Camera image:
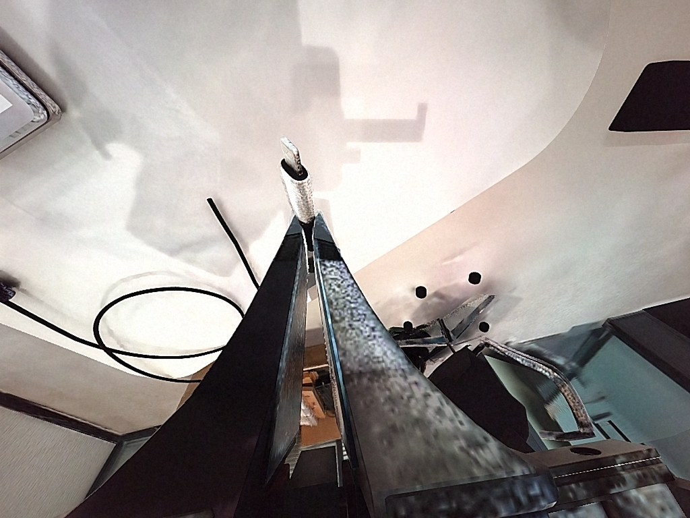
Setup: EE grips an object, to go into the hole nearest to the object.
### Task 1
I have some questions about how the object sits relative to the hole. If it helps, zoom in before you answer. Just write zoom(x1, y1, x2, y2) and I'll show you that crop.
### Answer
zoom(230, 190, 360, 320)
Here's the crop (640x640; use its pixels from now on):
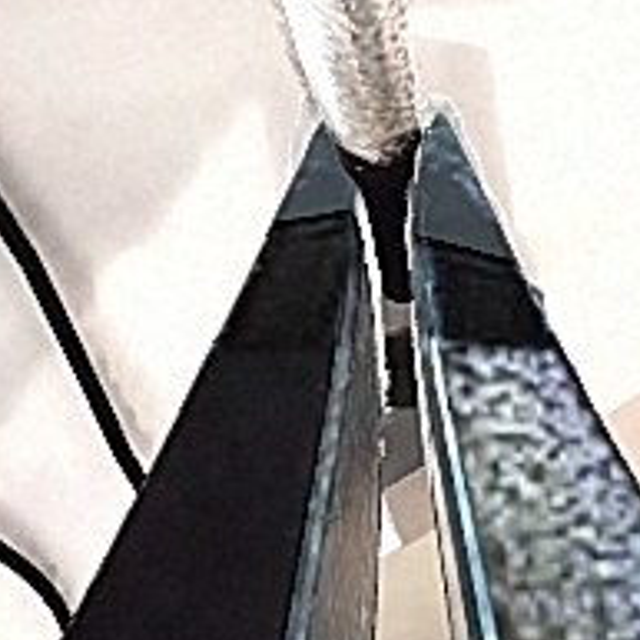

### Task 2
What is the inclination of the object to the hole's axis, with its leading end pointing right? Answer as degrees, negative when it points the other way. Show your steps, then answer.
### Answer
Leading end at (403, 283)
30 mm back along its center line: (355, 63)
If it were straight, that would be at (358, 66)
The difference has a component of 2.2 px left
At about 15.37 px/mm, that's 2.2 / 15.37 = 0.1 mm
Its rear end leans asin(0.1 / 30) = 0° that way
Answer: 0

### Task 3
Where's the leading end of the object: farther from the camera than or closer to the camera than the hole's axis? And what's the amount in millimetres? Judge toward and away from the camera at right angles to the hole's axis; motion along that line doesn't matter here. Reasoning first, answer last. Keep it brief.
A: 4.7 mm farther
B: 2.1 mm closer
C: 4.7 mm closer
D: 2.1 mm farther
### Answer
Leading end at (403, 283), hole at (402, 366)
Gap along the axis ≈ 27.9 mm
Pushed straight in, it lands at (428, 398)
Its miss has a component of 37.3 px closer to the camera
Scale that way ≈ 7.96 px/mm
Offset = 37.3 / 7.96 = 4.7 mm
Answer: C
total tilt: 1 degree
